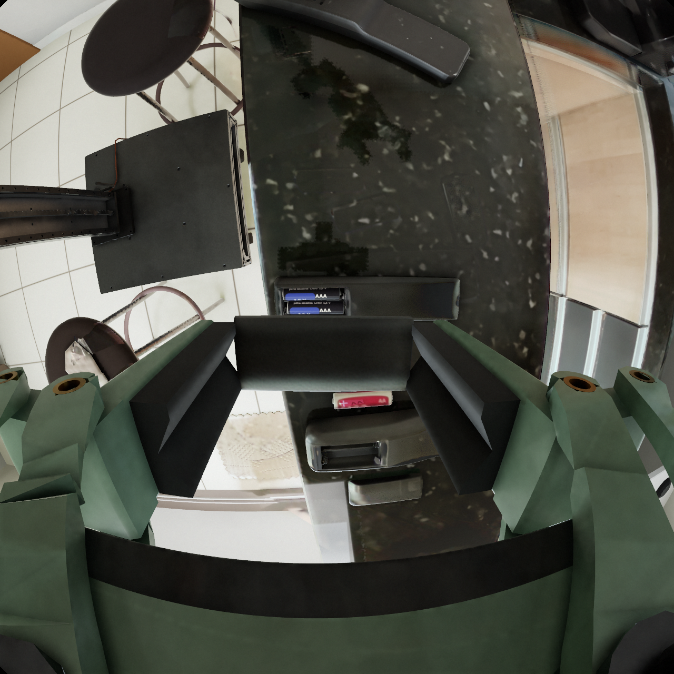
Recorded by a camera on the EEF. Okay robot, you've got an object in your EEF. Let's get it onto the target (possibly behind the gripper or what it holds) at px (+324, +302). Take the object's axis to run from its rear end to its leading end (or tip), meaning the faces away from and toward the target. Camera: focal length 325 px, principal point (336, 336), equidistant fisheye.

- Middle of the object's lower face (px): (323, 354)
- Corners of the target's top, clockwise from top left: (273, 284), (375, 283), (374, 320), (275, 321)
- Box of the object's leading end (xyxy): [235, 315, 412, 388]
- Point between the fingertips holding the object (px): (323, 351)
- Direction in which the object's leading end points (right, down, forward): [-0.04, -0.30, 0.95]
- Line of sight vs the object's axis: 20°

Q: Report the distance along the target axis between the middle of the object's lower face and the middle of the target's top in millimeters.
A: Can't tell exactly when looking along the axis: about 130 to 155 mm. A side view would settle it.
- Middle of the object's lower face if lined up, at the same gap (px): (327, 396)
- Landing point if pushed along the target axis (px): (323, 282)

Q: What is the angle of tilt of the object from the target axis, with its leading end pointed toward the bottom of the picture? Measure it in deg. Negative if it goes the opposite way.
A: 1

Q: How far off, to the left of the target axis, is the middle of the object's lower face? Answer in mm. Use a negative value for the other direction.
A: 0.9

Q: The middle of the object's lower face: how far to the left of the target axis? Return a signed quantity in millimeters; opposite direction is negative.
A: 0.9

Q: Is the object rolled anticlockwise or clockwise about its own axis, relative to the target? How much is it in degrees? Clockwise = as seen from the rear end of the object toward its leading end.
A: Clockwise, 1°

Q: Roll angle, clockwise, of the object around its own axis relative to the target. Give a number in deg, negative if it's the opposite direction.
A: 1

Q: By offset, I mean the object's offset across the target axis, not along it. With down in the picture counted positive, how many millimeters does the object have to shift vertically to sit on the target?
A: 14.8 mm
